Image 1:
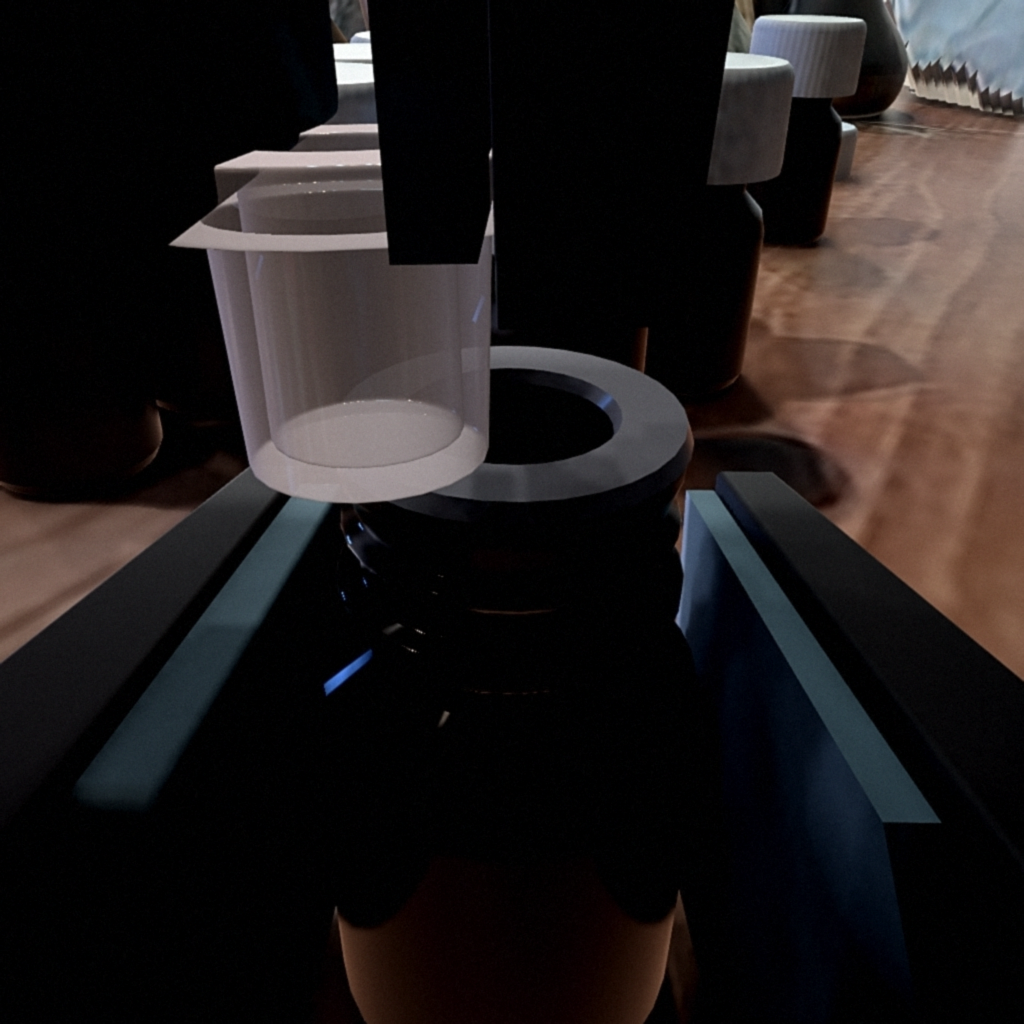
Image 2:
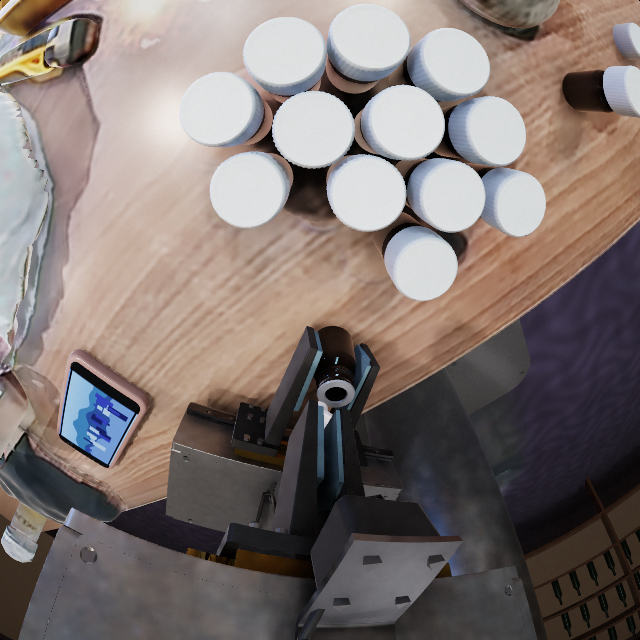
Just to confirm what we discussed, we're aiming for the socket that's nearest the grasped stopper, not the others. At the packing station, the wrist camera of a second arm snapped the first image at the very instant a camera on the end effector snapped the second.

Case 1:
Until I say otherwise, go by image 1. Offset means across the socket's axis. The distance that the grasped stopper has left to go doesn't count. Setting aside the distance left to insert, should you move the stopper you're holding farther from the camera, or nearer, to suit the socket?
Farther
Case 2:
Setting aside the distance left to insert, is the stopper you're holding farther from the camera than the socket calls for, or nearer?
Nearer
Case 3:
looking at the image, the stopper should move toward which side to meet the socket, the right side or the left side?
the right side
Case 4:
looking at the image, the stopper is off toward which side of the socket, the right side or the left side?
the left side
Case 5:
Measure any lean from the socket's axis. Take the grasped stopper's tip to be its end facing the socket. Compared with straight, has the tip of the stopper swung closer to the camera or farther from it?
closer
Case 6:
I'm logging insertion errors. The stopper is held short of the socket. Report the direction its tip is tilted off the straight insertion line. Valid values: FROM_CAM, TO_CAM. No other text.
TO_CAM
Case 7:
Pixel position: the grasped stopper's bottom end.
(371, 453)
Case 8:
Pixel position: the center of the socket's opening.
(512, 412)
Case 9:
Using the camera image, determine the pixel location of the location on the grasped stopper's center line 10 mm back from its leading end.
(349, 208)
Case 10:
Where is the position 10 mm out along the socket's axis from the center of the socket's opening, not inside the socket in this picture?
(515, 219)
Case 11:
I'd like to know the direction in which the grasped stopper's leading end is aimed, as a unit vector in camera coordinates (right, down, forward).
[0.02, 0.89, 0.45]
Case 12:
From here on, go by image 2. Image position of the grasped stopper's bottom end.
(317, 408)
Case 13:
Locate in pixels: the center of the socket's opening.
(336, 395)
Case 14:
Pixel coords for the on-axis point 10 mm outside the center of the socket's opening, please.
(337, 410)
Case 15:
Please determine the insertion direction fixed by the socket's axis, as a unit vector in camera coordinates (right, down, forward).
[-0.02, -0.52, 0.85]
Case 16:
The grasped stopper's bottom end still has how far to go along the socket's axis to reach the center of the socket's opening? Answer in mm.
3 mm
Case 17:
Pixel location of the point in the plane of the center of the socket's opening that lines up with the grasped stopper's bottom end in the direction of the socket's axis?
(317, 404)
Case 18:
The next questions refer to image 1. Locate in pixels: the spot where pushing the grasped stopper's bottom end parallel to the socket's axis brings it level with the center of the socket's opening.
(375, 505)
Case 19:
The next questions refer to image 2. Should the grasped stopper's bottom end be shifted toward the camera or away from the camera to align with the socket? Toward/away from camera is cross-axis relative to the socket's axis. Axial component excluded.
toward
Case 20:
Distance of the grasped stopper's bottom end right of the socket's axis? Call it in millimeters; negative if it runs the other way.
-9
